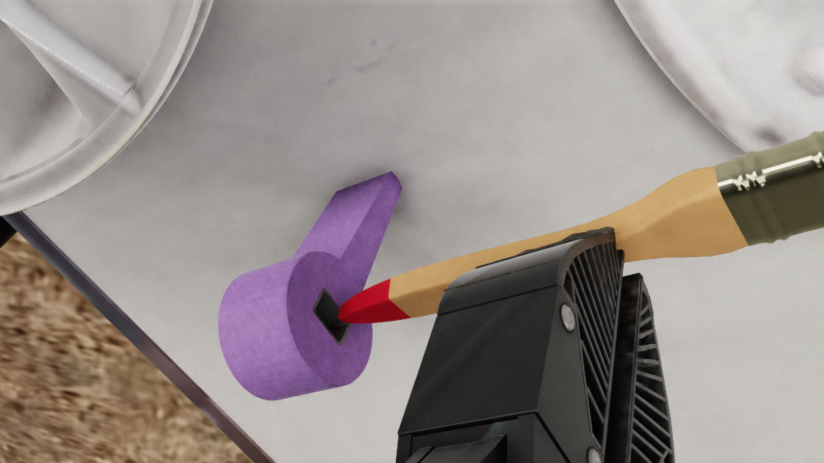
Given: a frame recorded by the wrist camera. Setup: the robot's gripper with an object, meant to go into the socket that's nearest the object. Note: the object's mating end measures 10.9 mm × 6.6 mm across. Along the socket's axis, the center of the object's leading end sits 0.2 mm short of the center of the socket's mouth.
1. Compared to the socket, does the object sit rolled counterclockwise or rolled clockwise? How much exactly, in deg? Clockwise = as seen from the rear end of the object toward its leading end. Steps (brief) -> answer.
Across its leading end, its midline runs from [340, 321] to [343, 307]
Matched to the socket, that would run from [339, 320] to [344, 309]
So it's rolled about 17° counterclockwise
Final answer: counterclockwise, 17°
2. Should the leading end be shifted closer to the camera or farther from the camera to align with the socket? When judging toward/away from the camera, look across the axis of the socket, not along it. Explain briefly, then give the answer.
Leading end at [342, 314], socket at [332, 316]
Gap along the axis ≈ 0.2 mm
Pushed straight in, it lands at [341, 314]
Its miss has a component of 9.3 px farther from the camera
Scale that way ≈ 2.2 px/mm
Offset = 9.3 / 2.2 = 4.2 mm
Final answer: closer
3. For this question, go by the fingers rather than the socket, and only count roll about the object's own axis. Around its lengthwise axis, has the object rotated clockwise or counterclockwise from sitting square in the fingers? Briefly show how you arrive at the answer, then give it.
Across its leading end, its midline runs from [340, 321] to [343, 307]
Square in the fingers, that would run from [339, 320] to [344, 309]
So it's rolled about 17° counterclockwise
Final answer: counterclockwise
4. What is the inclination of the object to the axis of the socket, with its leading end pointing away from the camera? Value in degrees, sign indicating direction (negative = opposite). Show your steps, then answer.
If it were straight, the object would be seen about 54° from end-on
It's seen about 54° from end-on
Its rear end leans 54 - 54 = 0°
Final answer: 0
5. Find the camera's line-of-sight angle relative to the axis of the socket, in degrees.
53°
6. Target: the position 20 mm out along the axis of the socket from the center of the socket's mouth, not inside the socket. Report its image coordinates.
[392, 300]
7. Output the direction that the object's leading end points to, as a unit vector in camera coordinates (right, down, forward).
[-0.83, 0.27, 0.49]
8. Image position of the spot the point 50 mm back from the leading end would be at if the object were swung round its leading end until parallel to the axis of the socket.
[503, 270]
